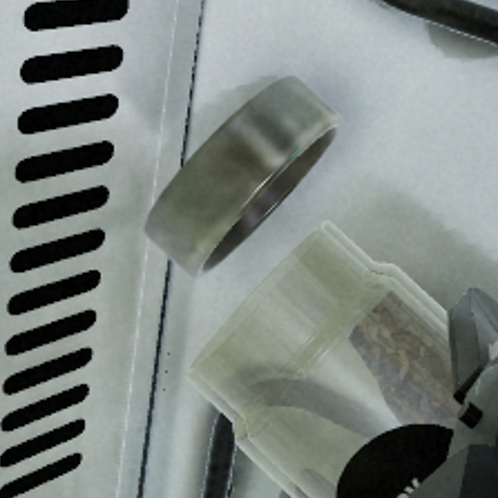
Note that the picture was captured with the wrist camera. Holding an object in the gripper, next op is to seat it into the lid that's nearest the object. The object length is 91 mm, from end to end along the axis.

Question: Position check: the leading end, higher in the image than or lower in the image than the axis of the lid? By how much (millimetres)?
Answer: lower, 15.2 mm
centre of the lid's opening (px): (271, 199)
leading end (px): (257, 295)
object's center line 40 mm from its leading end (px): (418, 444)
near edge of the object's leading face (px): (248, 293)
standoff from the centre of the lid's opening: 11.7 mm
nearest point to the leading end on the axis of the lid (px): (314, 238)
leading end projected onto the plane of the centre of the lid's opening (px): (212, 253)
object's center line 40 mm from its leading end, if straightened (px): (417, 443)
